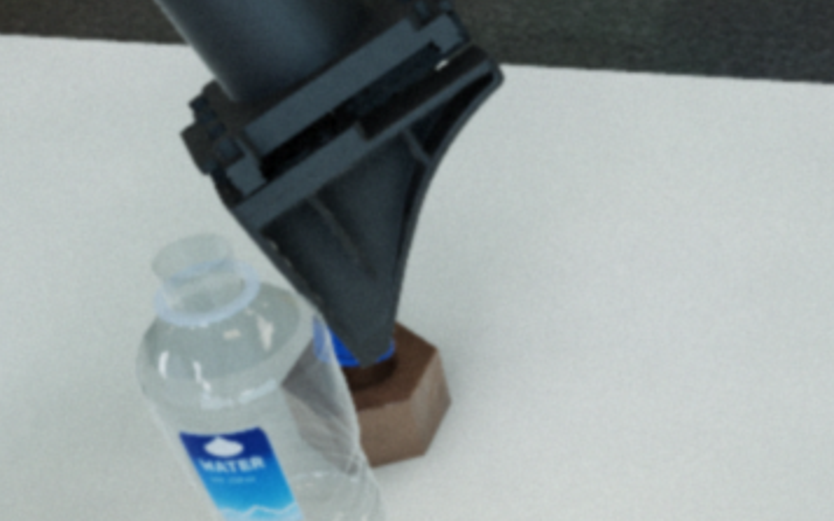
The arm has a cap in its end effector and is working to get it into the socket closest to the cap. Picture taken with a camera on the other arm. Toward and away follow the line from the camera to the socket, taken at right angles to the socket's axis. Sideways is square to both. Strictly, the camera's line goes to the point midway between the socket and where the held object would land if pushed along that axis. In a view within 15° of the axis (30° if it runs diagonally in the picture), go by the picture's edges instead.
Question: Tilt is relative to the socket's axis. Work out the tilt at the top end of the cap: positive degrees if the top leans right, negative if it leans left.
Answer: +12°
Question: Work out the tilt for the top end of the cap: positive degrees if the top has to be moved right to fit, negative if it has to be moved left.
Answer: -12°
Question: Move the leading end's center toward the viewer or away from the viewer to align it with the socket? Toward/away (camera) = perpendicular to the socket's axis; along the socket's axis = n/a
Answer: Away
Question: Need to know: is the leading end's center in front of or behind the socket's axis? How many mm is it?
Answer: 6.1 mm in front
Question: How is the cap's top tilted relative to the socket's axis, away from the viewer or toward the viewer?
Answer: Away
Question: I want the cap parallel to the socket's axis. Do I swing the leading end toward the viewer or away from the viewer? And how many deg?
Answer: 15° away
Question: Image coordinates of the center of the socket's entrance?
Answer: [359, 365]
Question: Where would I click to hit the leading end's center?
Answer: [354, 350]
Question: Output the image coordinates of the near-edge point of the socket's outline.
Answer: [367, 389]
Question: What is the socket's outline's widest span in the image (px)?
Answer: 79
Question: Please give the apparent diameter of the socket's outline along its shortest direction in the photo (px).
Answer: 48
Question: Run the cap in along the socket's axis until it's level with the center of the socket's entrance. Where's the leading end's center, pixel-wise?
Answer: [362, 374]
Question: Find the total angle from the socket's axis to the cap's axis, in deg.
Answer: 19
